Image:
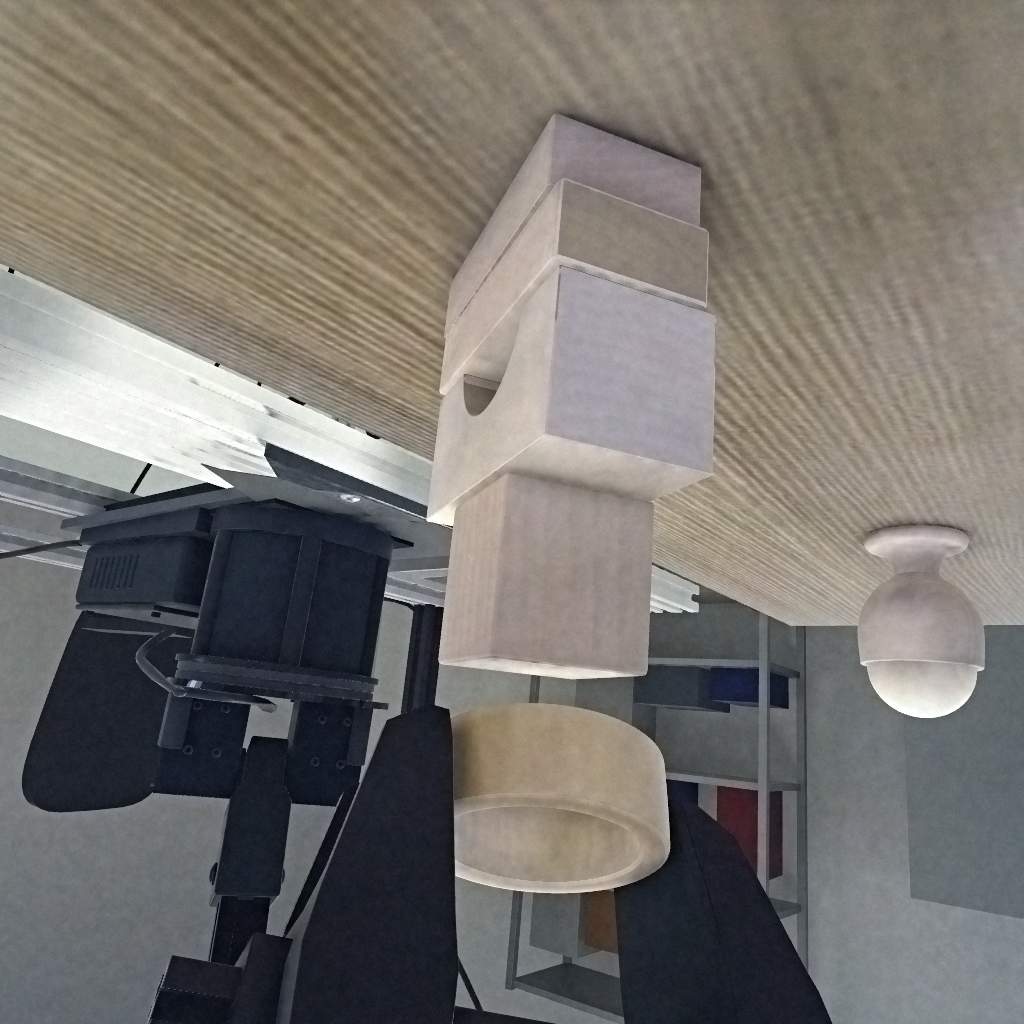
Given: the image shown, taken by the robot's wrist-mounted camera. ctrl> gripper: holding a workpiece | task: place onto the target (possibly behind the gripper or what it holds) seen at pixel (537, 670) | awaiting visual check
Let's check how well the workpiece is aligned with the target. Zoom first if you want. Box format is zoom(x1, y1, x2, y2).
zoom(350, 564, 810, 1024)
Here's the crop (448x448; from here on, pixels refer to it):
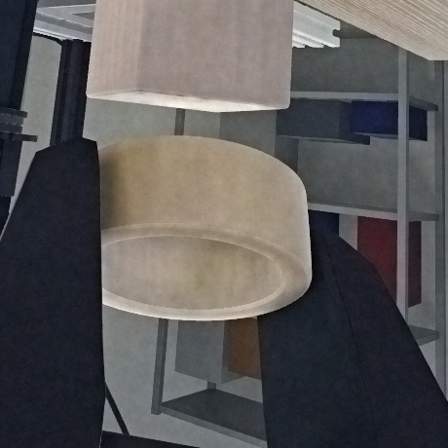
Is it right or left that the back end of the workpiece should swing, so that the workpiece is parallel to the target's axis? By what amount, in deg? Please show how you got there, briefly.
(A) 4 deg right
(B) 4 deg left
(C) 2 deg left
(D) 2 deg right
Leading end at (186, 194)
10 mm back along its center line: (184, 251)
If it were straight, that would be at (181, 255)
The difference has a component of 1.7 px right
At about 5.87 px/mm, that's 1.7 / 5.87 = 0.3 mm
Its back end leans asin(0.3 / 10) = 2° that way, so its leading end points left
=> C
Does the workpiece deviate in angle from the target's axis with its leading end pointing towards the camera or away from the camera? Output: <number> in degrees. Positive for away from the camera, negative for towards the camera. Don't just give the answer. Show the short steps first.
If it were straight, the workpiece would be seen about 92° from end-on
It's seen about 64° from end-on
Its back end leans 92 - 64 = 28° towards the camera, so its leading end points away from the camera
=> 28
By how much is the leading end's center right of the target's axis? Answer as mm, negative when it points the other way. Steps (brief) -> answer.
Leading end at (186, 194), target at (182, 103)
Gap along the axis ≈ 15.7 mm
Pushed straight on, it lands at (193, 104)
Its miss has a component of 11.4 px right
Scale that way ≈ 5.49 px/mm
Offset = 11.4 / 5.49 = 2.1 mm
=> 2.1
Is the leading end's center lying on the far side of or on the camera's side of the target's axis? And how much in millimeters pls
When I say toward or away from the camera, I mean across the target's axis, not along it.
Unclear from this view: probably between 5.0 mm to the camera's side and 6.0 mm to the far side. A closer look or another angle would help.
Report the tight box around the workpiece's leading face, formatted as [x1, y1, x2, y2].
[69, 135, 305, 243]
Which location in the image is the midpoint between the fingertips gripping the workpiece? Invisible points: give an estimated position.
(184, 211)
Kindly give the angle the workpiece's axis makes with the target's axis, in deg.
28 deg
